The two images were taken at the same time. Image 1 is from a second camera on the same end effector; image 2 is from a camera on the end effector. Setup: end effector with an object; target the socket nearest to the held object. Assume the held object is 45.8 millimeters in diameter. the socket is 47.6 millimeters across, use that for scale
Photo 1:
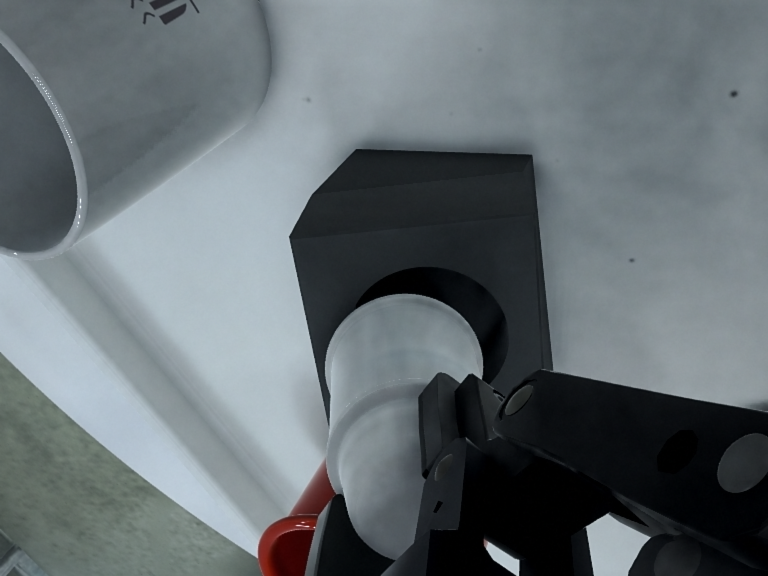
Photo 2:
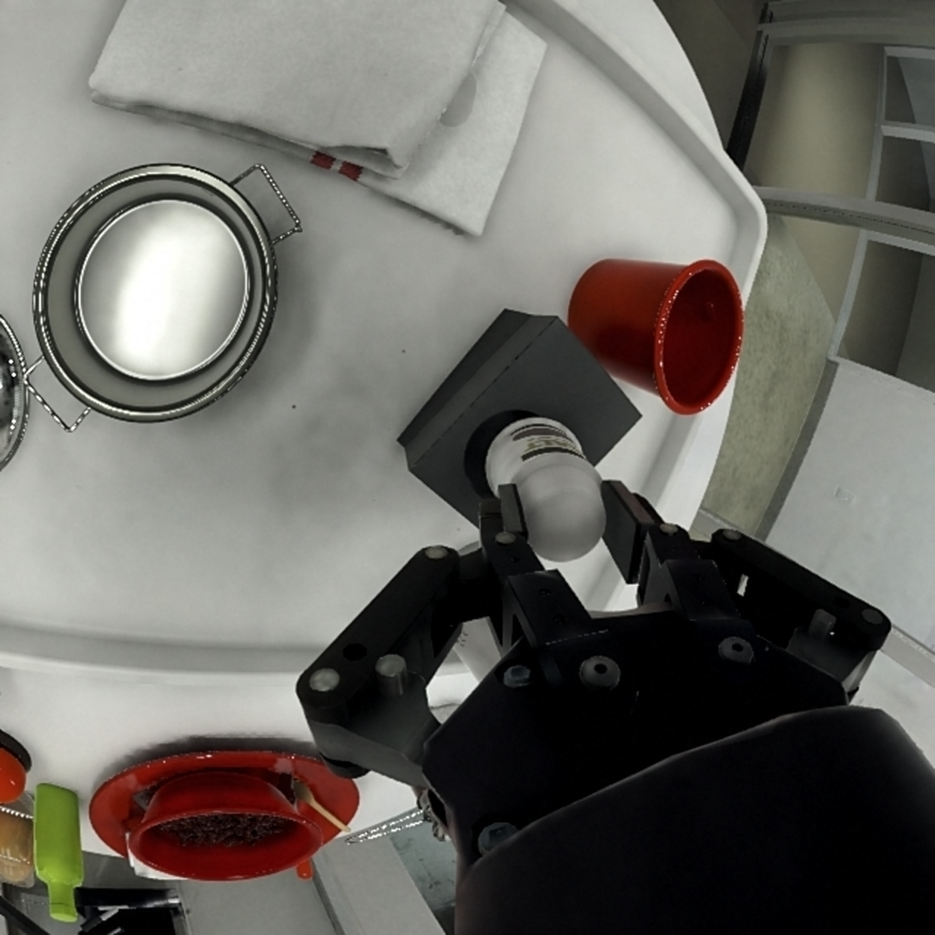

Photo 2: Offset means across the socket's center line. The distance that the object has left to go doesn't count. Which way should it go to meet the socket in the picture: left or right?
Left
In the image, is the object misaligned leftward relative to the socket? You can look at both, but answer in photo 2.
No
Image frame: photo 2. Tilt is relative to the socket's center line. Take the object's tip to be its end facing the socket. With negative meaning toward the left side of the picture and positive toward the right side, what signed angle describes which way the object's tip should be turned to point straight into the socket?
-9°
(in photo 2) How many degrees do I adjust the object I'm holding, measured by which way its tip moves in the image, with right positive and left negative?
-9°
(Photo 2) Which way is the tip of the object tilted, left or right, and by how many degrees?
Right, 9 degrees
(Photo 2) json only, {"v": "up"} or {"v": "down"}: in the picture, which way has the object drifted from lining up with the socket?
{"v": "down"}
